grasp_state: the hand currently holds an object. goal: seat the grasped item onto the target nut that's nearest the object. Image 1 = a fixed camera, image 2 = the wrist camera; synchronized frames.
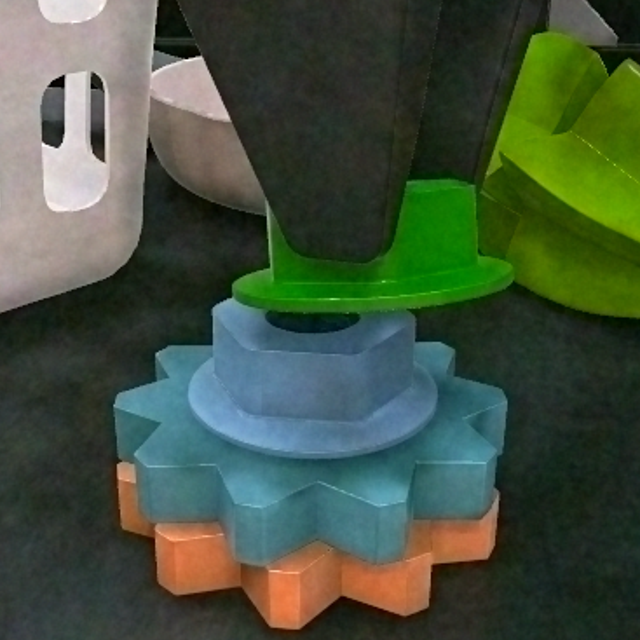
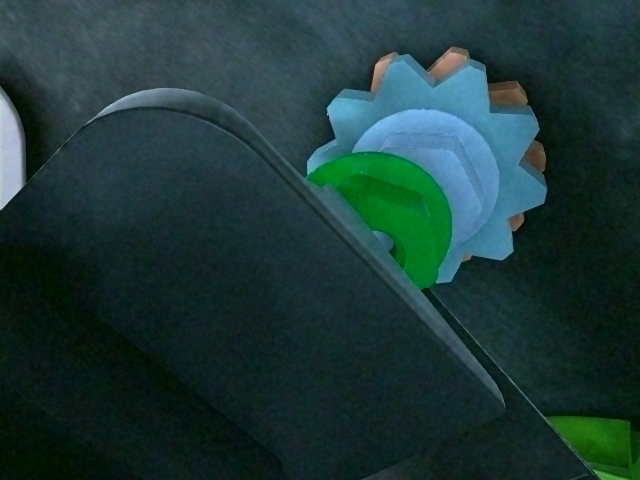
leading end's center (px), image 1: (370, 288)
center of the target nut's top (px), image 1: (313, 312)
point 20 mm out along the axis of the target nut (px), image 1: (314, 164)
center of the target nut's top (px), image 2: (414, 204)
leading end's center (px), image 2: (366, 229)
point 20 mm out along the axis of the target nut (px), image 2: (402, 248)
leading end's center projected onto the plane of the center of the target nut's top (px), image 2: (371, 217)
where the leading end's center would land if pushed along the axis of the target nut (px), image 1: (369, 333)
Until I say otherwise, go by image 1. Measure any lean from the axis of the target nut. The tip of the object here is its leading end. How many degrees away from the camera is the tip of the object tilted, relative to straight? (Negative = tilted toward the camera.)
-13°
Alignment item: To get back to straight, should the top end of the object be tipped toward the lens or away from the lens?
The top end should be tipped 13° toward the lens.
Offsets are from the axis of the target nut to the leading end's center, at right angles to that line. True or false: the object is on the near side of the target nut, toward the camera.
True
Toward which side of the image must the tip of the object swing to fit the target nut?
Left
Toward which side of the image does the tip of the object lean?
Right
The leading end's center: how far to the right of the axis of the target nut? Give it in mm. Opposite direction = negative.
7.3
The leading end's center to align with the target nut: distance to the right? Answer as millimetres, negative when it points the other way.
-7.3
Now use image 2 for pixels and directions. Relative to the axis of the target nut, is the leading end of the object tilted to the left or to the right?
left
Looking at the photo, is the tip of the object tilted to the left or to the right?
To the left.
